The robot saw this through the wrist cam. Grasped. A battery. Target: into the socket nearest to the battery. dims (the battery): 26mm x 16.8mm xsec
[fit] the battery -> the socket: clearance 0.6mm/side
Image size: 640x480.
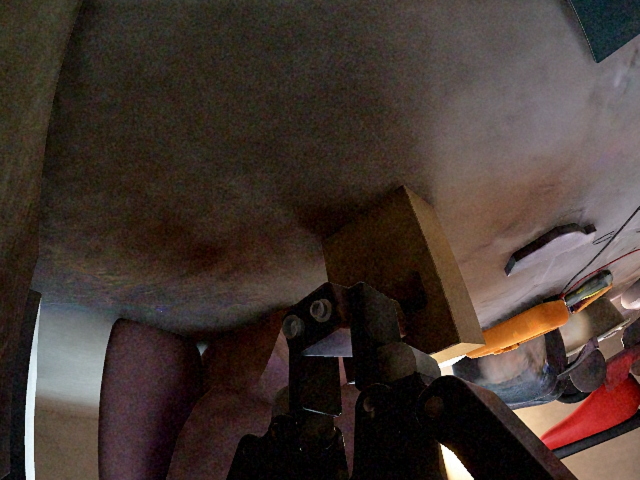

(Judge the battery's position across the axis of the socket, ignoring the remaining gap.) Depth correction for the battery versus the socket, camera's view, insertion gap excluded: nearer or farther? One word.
nearer
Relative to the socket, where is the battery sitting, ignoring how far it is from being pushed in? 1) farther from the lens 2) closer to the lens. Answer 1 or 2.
1
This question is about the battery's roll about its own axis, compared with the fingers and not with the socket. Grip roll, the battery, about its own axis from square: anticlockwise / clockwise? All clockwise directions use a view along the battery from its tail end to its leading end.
Anticlockwise
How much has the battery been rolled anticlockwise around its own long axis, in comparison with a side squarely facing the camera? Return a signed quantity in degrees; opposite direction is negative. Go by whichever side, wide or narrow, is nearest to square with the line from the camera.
34
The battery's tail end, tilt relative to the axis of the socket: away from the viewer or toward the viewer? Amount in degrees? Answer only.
Toward, 4 deg
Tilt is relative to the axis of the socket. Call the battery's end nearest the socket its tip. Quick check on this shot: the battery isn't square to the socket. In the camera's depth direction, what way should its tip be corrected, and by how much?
Toward the camera, 4°
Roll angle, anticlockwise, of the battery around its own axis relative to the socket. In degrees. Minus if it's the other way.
8
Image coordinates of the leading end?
(380, 329)
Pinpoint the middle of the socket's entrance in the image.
(397, 299)
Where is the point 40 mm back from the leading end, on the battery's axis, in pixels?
(318, 320)
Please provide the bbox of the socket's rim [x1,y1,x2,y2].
[369, 267, 429, 329]
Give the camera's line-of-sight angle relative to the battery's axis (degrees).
32 deg
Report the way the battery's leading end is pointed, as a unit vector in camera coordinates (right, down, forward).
[0.67, 0.28, 0.69]
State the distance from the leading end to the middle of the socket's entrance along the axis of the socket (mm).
2.3 mm
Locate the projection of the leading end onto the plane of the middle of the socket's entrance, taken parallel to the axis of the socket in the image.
(383, 329)
